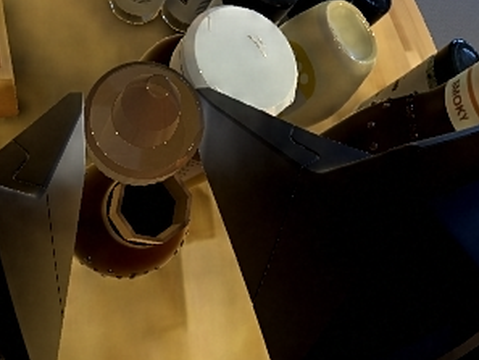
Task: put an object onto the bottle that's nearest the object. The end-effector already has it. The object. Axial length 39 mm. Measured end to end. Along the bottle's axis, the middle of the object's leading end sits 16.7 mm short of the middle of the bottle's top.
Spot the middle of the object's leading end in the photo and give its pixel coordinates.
(138, 131)
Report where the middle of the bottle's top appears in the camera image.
(155, 204)
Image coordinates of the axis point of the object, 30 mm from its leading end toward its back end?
(152, 99)
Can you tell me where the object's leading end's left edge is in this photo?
(83, 132)
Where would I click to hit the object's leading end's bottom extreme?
(140, 186)
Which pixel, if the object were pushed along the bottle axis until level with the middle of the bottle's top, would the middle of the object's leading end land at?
(126, 146)
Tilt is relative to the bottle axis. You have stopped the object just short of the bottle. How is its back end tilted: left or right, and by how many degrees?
Left, 8°
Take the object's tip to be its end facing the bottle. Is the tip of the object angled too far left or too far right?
Too far right
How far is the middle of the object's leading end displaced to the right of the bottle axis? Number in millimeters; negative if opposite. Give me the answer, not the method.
-8.6
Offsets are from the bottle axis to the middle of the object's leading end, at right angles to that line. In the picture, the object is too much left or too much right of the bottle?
Too much left
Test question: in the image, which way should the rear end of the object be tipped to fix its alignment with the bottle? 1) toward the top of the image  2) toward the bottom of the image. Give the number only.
1
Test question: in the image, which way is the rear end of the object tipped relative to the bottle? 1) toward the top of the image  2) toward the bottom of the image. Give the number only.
2
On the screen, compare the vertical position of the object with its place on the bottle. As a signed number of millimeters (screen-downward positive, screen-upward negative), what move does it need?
+18.6 mm
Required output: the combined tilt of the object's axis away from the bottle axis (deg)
9°
